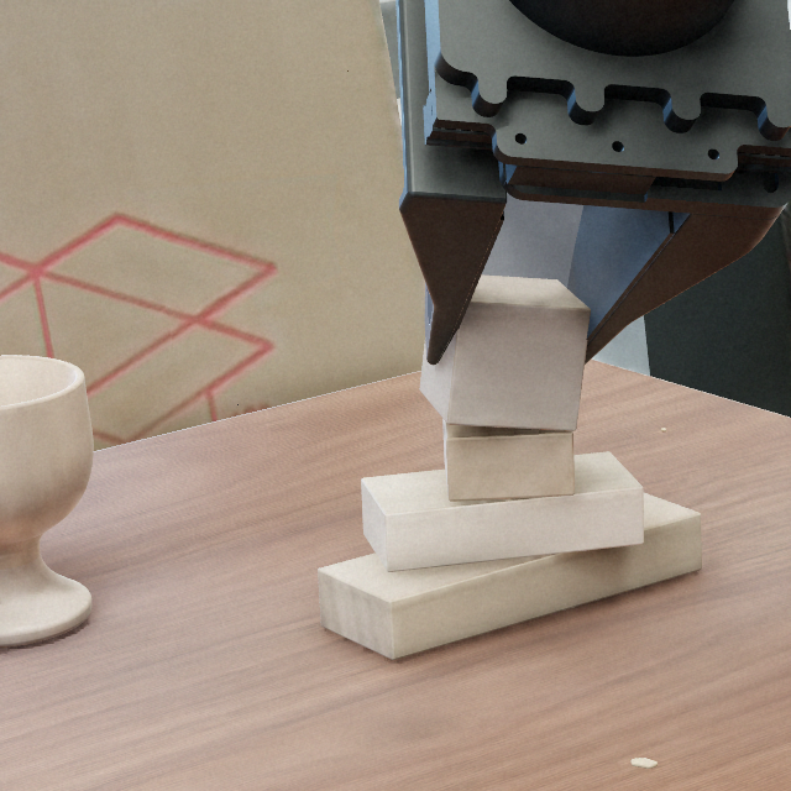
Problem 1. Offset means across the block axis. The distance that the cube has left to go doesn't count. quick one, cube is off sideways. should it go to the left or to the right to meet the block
to the right
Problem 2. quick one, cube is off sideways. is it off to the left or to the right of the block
to the left
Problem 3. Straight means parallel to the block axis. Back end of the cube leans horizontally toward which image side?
Right
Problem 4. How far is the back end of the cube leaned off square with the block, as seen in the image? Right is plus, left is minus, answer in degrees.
9°
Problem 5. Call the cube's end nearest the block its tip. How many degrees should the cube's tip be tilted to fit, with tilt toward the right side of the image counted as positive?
9°
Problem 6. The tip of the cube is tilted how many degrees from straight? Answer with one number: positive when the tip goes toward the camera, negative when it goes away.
+2°
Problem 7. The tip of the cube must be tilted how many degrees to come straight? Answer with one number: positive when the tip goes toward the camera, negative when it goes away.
-2°
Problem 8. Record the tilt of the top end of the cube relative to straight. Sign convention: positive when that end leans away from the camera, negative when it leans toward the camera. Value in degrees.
2°
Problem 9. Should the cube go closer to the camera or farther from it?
Farther
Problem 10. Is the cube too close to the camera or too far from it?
Too close
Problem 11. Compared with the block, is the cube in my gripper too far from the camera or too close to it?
It's too close to the camera.
